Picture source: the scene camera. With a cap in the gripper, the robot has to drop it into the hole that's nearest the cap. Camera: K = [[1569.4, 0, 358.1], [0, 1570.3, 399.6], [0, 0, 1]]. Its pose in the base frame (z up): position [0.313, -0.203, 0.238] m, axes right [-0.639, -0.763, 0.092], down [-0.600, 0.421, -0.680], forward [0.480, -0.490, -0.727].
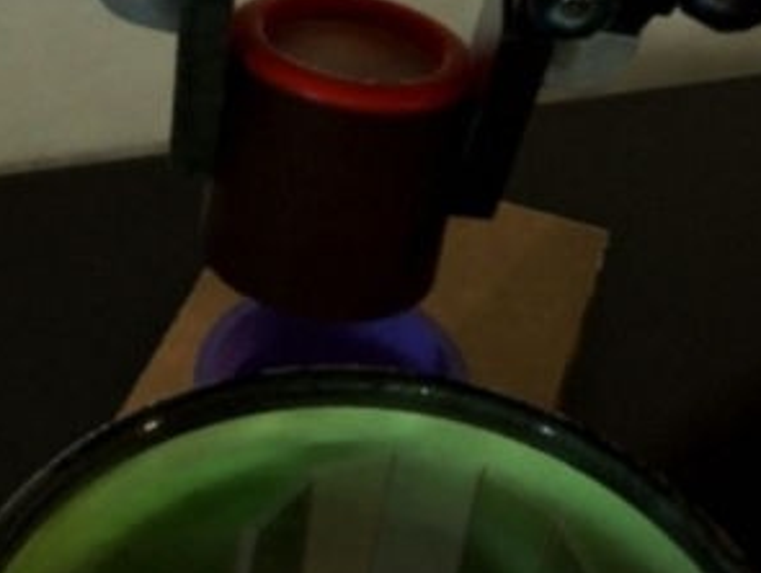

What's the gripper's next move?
Tilt the cap's upper end 4 degrees left and 10 degrees toward the camera, pivoting on its bottom. Move the cap 4.6 mm right and 5.8 mm away from the camera. Then push it straight in.
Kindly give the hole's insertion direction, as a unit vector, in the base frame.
[0.00, 0.00, -1.00]
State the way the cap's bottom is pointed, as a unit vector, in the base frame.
[-0.08, 0.18, -0.98]
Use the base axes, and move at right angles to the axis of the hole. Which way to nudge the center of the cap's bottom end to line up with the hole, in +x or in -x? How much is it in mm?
+x, 1.1 mm
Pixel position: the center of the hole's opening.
x=332, y=376
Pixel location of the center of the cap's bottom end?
x=318, y=254
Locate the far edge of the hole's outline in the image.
x=340, y=292
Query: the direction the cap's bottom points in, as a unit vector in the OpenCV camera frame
[-0.17, 0.79, 0.59]
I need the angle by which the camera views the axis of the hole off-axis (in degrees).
44 degrees
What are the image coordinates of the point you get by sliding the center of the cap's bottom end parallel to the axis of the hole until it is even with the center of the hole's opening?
x=304, y=397
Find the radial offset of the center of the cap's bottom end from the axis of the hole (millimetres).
7.4 mm
